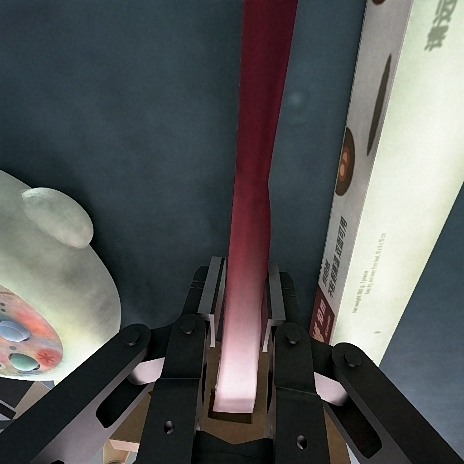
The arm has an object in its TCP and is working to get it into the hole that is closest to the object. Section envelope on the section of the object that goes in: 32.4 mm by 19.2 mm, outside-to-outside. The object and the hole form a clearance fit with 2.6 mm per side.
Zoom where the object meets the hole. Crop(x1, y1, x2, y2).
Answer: crop(160, 270, 320, 430)
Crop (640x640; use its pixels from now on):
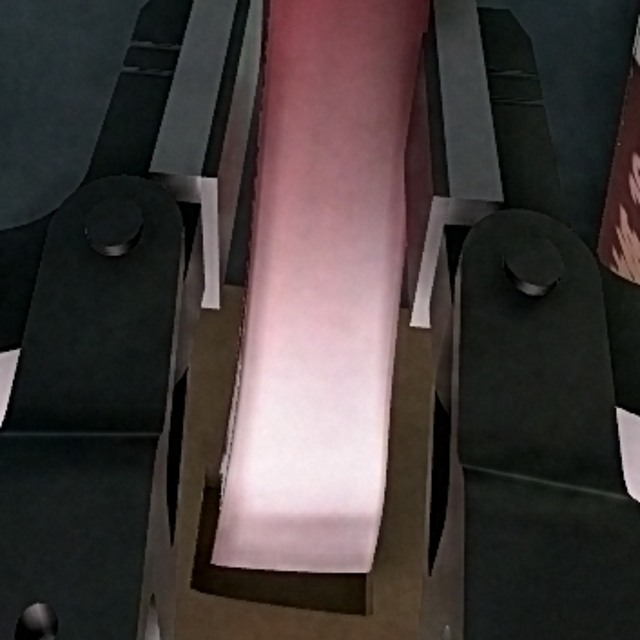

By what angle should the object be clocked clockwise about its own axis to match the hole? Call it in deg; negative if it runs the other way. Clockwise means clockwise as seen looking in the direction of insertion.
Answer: 3

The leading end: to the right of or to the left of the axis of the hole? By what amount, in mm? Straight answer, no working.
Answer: right, 0.5 mm

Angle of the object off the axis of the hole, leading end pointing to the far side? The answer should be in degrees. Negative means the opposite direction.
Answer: 1

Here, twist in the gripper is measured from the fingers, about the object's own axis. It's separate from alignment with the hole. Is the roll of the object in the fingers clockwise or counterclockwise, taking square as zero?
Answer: counterclockwise

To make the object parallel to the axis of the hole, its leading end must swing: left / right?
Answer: left

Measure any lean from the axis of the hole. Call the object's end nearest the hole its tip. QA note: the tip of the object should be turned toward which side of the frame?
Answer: Left

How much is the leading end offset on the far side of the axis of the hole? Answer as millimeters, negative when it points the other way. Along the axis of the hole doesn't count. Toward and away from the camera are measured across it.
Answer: 1.9

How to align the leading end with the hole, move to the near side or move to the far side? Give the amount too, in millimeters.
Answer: near side, 1.9 mm

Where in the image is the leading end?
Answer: x=291, y=518

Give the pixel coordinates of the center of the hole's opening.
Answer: x=285, y=536

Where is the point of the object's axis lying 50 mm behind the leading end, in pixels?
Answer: x=302, y=394

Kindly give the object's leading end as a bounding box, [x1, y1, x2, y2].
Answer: [210, 465, 370, 575]

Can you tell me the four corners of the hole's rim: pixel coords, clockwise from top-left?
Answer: x=206, y=462, x=373, y=485, x=372, y=619, x=187, y=593

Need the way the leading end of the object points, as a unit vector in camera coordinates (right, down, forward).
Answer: [-0.04, 0.84, 0.55]

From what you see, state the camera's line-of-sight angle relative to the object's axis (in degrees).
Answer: 22°

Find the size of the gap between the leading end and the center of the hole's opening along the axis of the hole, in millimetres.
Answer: 4.4 mm

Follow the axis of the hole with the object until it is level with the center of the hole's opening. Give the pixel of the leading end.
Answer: x=289, y=527
